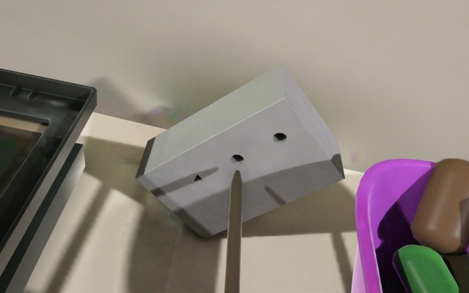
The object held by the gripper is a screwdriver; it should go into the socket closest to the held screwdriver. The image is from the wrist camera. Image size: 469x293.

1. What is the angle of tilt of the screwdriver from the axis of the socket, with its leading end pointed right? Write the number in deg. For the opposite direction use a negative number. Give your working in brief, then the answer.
Leading end at (237, 172)
50 mm back along its center line: (233, 256)
If it were straight, that would be at (230, 262)
The difference has a component of 2.8 px right
At about 2.7 px/mm, that's 2.8 / 2.7 = 1.0 mm
Its rear end leans asin(1.0 / 50) = 1° that way, so its leading end points left
Final answer: -1

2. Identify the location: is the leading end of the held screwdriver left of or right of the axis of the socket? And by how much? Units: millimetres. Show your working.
Leading end at (237, 172), socket at (237, 159)
Gap along the axis ≈ 9.0 mm
Pushed straight in, it lands at (238, 159)
Its miss has a component of 1.1 px right
Scale that way ≈ 2.1 px/mm
Offset = 1.1 / 2.1 = 0.5 mm
Final answer: Right, 0.5 mm

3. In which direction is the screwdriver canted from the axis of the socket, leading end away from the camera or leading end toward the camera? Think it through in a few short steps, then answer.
If it were straight, the screwdriver would be seen about 43° from end-on
It's seen about 39° from end-on
Its rear end leans 43 - 39 = 4° toward the camera, so its leading end points away from the camera
Final answer: Away

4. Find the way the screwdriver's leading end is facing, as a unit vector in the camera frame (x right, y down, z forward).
[0.03, -0.58, 0.82]

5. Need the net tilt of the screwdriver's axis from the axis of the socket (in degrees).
4 degrees
